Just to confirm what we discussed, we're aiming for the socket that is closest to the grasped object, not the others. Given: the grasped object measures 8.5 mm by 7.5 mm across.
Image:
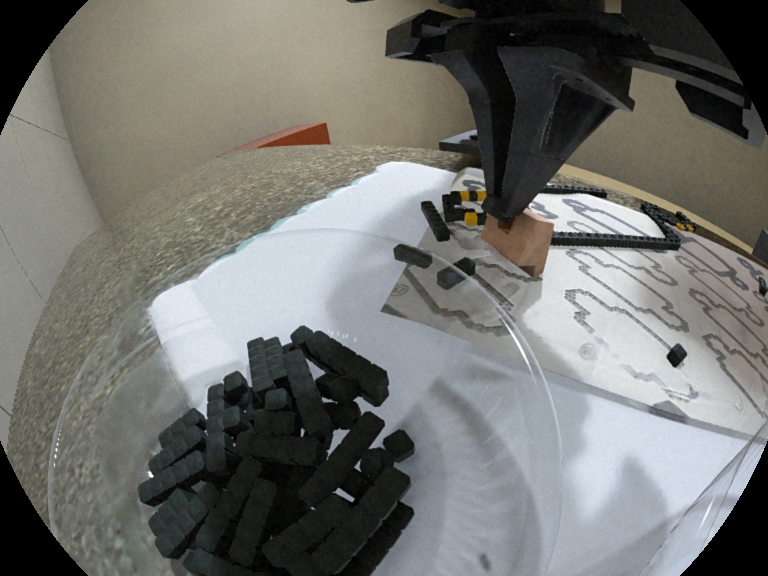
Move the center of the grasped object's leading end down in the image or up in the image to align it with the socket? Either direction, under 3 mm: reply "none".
Down

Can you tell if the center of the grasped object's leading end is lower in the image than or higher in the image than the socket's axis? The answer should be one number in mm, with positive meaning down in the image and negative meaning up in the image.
-3.8

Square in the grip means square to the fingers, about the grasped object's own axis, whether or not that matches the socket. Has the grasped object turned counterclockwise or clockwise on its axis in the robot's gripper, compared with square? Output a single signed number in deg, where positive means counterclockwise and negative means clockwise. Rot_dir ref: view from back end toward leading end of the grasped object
-1.0

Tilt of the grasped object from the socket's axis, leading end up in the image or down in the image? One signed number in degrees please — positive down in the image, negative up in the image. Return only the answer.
14.7

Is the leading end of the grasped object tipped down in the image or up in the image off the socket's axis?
Down
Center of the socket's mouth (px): (505, 221)
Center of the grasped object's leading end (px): (506, 214)
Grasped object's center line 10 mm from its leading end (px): (494, 207)
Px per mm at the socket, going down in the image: 2.0
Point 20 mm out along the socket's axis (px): (479, 218)
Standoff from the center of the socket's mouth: 2.3 mm
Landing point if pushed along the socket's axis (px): (508, 214)
